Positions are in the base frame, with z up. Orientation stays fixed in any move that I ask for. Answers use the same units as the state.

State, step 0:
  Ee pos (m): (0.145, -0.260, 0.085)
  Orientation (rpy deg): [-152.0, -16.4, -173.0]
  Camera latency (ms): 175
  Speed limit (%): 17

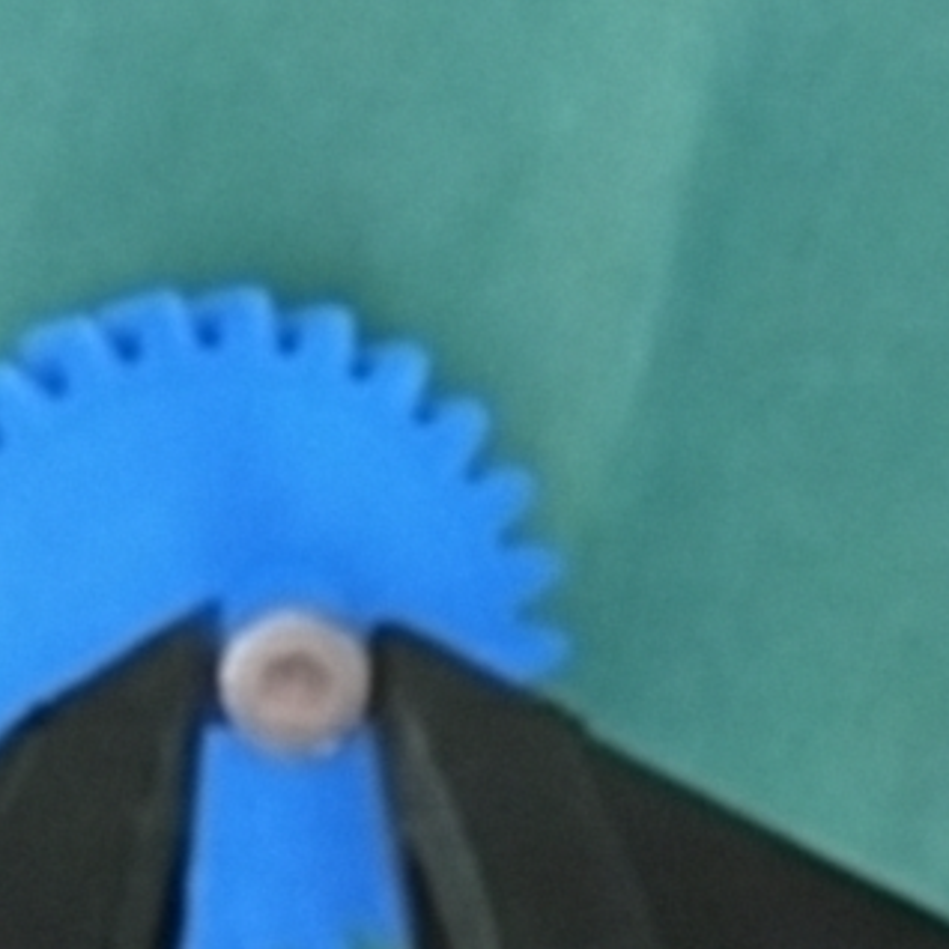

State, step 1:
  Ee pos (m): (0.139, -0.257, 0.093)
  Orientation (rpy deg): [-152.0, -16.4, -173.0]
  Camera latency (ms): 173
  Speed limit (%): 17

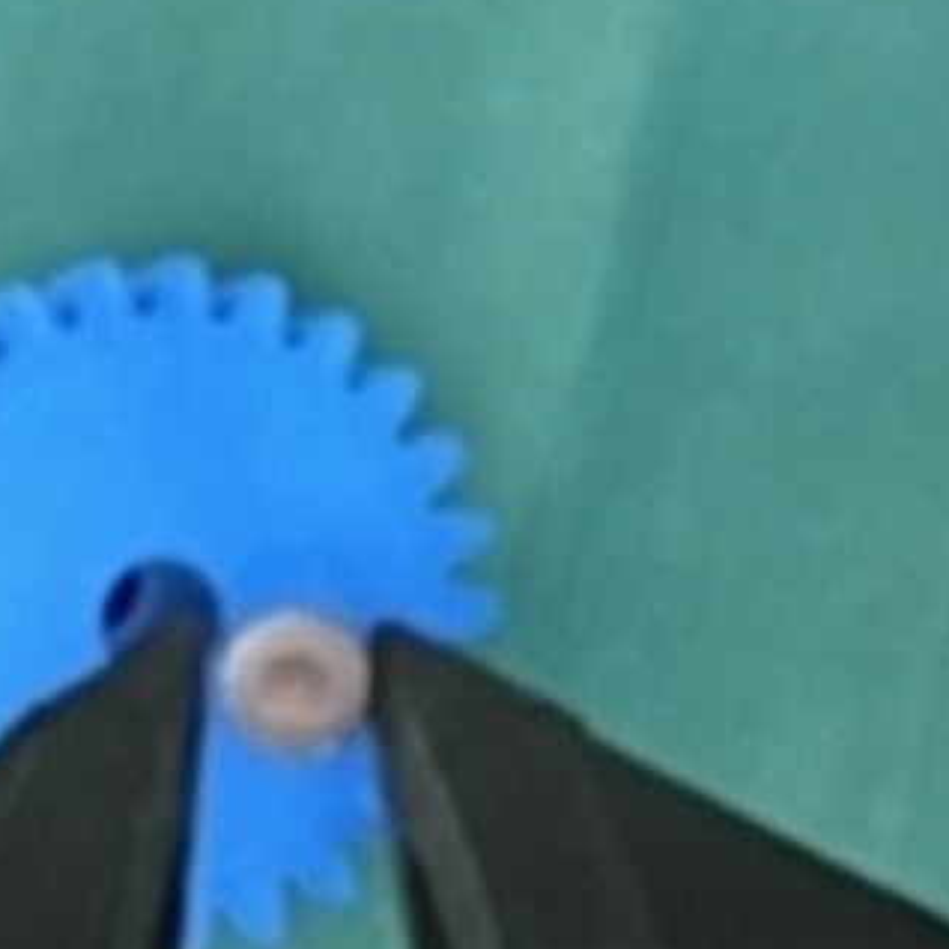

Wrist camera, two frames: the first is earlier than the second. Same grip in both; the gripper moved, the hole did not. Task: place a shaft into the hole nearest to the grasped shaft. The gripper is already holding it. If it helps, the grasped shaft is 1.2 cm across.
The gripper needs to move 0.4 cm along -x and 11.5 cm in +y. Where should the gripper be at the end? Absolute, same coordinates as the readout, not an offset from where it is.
(0.135, -0.142, 0.093)
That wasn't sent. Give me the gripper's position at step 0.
(0.145, -0.260, 0.085)
